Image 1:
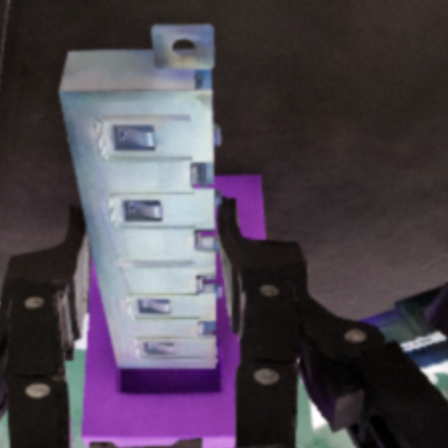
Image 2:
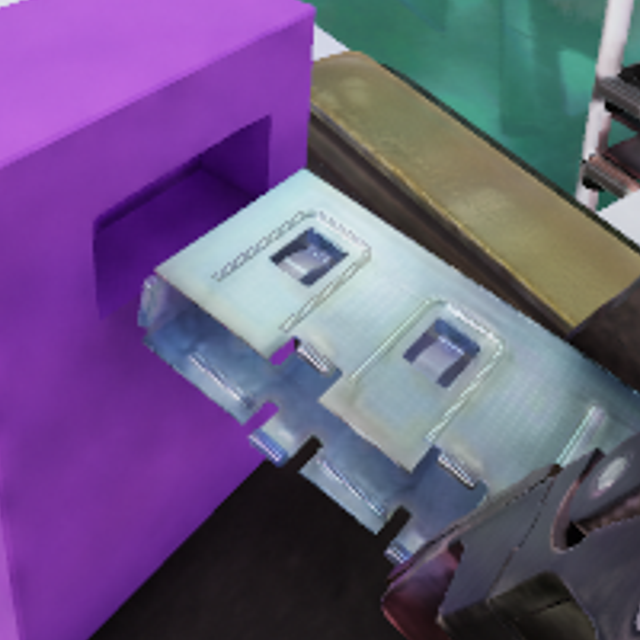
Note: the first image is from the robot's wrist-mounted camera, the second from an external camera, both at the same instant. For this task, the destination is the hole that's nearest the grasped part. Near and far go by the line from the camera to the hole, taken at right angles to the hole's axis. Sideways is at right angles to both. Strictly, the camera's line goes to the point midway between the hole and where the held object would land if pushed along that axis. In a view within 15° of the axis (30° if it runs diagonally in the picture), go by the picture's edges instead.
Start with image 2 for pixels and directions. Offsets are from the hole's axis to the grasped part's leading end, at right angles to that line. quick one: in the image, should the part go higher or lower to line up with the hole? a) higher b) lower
a
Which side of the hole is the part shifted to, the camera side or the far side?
The far side, 3 mm.
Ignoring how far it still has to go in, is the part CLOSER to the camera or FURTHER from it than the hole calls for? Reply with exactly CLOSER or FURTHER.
FURTHER
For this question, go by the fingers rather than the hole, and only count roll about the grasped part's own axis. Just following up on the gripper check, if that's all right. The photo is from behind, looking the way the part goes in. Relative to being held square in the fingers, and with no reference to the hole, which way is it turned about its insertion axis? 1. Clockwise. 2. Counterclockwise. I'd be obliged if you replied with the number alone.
1
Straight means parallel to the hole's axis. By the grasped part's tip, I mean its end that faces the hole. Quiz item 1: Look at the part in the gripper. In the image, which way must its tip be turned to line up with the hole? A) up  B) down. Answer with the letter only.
B
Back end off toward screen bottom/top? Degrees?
Toward screen bottom, 7°
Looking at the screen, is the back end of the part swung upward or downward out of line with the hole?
downward
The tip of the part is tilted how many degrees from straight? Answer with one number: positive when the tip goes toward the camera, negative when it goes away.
+8°
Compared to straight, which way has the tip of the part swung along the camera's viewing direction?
Toward the camera
